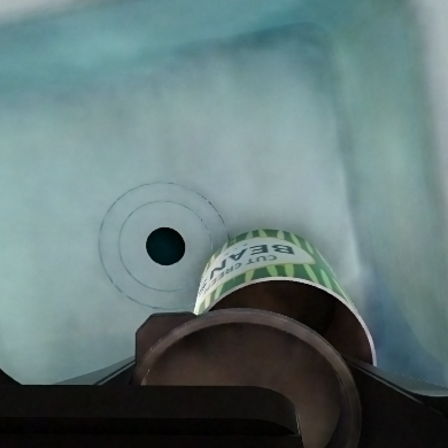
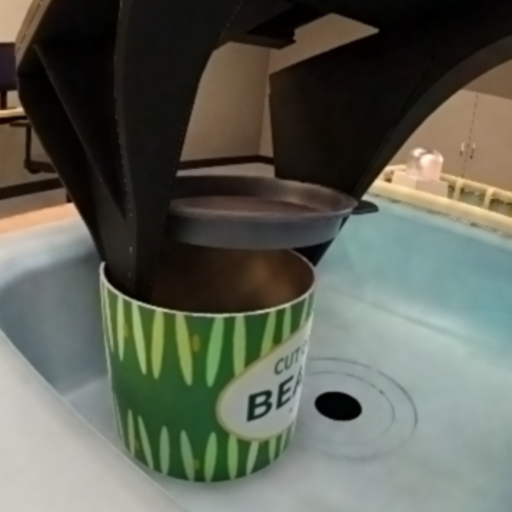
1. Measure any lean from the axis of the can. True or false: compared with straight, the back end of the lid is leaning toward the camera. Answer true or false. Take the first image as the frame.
false
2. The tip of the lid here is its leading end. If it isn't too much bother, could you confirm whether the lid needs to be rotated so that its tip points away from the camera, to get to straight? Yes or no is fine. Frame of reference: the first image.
Yes
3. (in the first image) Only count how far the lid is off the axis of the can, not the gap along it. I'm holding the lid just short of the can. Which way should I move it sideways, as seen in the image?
Right.
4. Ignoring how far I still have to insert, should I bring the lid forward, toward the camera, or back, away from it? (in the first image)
I should bring it forward.
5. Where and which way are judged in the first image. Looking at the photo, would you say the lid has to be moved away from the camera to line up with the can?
No
